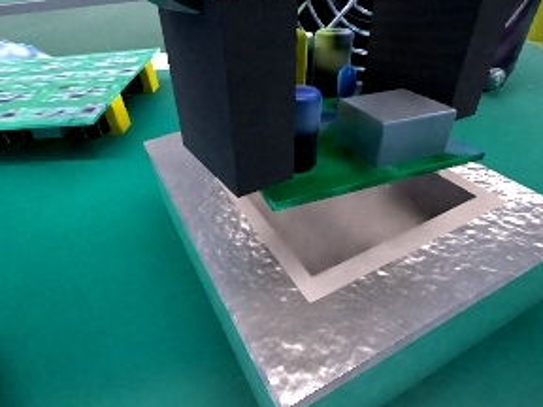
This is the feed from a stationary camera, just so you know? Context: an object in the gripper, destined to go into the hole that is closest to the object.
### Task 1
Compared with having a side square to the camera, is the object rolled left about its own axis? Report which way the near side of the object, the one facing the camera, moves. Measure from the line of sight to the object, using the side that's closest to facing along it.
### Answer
no

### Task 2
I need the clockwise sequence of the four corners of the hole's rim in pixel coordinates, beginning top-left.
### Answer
(207, 148), (325, 110), (477, 196), (311, 277)

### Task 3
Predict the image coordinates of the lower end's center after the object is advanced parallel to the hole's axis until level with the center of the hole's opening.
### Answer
(309, 183)

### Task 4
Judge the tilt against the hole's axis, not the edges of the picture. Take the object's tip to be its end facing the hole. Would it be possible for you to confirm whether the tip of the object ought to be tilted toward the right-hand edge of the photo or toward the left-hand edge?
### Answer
It ought to be tilted toward the right-hand edge.

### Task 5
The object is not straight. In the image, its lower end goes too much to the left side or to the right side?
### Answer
left

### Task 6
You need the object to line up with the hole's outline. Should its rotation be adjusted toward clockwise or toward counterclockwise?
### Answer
It should be adjusted toward counterclockwise.

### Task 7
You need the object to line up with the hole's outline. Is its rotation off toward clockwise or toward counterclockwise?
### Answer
It's off toward clockwise.

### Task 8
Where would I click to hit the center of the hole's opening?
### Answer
(320, 168)

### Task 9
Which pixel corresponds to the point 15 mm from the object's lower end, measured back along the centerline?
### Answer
(315, 41)

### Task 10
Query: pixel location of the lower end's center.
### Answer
(310, 125)

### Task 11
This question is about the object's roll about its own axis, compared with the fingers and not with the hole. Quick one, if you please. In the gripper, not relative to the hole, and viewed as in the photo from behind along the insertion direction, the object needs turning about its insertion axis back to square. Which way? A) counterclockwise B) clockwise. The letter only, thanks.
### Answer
A

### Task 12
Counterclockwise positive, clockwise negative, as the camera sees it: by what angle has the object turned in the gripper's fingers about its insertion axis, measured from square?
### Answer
-10°

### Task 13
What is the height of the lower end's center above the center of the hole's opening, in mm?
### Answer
14.3 mm

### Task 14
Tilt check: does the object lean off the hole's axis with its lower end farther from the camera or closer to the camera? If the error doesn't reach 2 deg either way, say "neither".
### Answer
closer

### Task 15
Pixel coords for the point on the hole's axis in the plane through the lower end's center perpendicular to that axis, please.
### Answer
(323, 111)

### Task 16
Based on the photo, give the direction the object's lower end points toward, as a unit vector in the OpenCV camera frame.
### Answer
[0.03, 0.80, 0.60]

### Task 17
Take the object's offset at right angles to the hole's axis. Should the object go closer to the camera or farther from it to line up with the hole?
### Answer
Farther

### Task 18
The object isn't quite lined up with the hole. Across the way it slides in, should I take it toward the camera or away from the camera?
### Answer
away
